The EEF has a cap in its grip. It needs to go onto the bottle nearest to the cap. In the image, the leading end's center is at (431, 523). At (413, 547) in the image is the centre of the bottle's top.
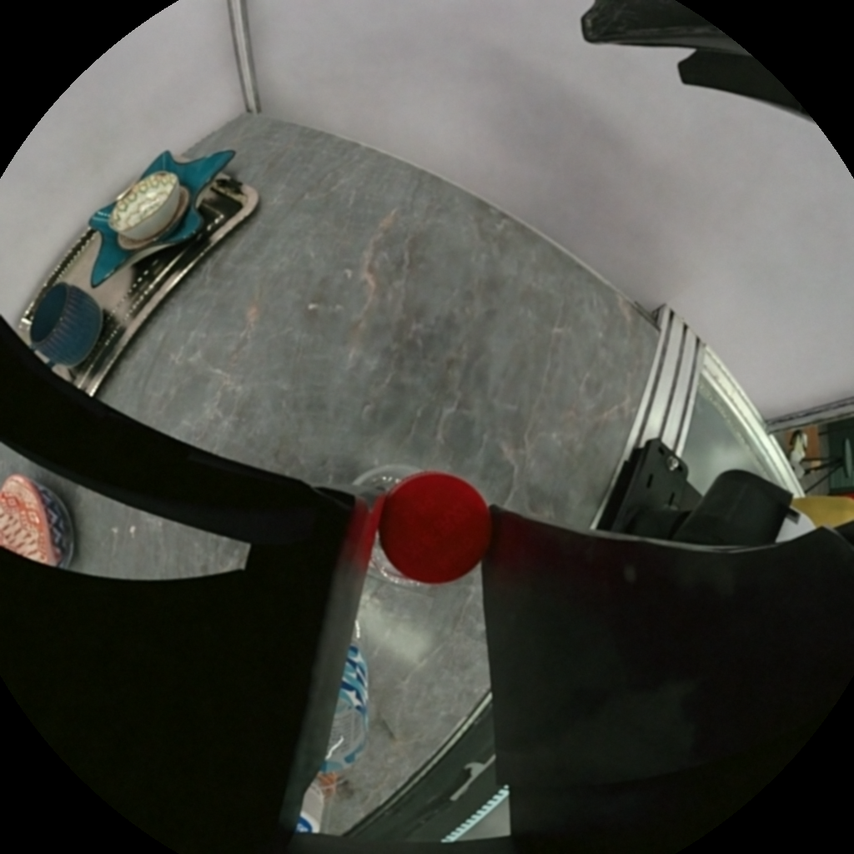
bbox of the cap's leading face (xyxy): [378, 471, 482, 574]
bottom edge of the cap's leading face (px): (430, 574)
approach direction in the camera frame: [-0.15, 0.17, 0.97]
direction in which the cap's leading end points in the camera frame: [-0.11, 0.12, 0.99]

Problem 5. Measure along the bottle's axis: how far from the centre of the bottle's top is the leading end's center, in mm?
Unclear when looking along the axis: about 4 to 15 mm. A side view would help.
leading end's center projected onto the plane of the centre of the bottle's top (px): (426, 520)
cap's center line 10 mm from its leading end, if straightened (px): (438, 528)

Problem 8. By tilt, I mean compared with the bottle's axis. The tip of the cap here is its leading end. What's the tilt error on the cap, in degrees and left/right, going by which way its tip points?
2.3° right

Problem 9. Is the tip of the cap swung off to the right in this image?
Yes.

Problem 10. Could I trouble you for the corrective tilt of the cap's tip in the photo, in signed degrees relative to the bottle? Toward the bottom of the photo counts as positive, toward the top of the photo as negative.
+3.2°

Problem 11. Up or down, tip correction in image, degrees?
Down 3.2°

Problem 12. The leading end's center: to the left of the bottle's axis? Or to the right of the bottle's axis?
right

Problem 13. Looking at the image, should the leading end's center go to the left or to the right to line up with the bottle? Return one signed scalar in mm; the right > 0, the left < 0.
-4.0

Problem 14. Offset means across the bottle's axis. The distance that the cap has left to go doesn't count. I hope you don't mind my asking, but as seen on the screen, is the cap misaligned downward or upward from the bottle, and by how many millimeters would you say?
Upward, 7.7 mm

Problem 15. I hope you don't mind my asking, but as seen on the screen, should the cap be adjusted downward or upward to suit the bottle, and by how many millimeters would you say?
Downward, 7.7 mm

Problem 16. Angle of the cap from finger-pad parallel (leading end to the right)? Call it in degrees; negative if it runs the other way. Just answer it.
-0.7
